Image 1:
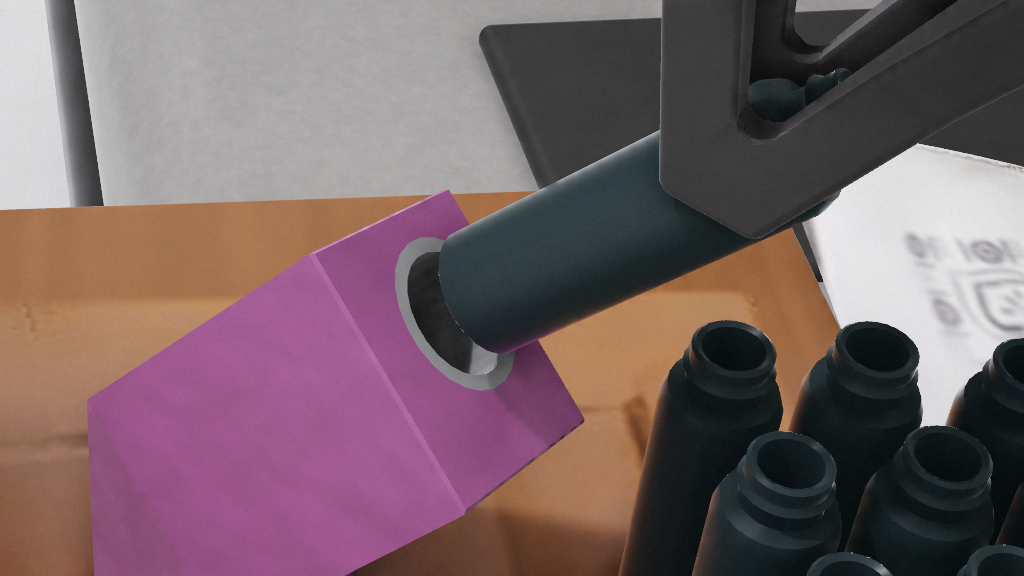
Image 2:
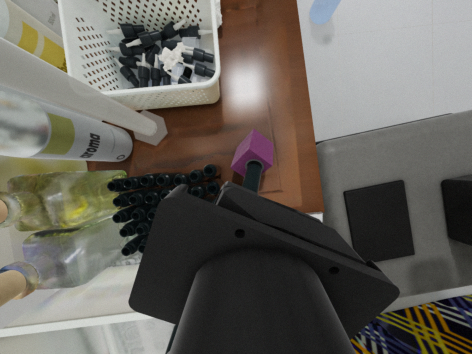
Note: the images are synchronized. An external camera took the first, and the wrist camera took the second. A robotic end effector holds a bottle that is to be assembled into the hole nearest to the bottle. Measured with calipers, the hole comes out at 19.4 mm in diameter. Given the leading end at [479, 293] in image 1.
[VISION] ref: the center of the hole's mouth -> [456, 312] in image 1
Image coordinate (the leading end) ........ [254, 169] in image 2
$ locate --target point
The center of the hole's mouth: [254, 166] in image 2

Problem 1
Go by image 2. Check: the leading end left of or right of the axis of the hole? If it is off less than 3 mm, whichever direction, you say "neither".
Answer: neither
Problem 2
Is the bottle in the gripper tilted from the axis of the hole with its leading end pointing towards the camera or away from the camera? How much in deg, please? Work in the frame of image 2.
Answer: towards, 4°
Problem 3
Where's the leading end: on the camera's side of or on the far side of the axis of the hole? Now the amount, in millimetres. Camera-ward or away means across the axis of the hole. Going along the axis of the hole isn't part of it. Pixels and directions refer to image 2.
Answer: camera's side, 0.6 mm
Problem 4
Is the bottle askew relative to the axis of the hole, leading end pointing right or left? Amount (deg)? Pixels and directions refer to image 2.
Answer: right, 2°
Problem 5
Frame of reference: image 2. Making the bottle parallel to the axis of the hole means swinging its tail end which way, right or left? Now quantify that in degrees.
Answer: right, 2°
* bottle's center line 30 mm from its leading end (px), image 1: [646, 214]
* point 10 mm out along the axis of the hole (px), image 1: [506, 283]
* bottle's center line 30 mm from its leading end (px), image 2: [250, 187]
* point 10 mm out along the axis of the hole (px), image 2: [253, 172]
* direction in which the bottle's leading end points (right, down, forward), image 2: [0.23, -0.72, 0.66]
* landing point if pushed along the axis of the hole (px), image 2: [254, 166]
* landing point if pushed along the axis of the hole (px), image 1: [453, 308]
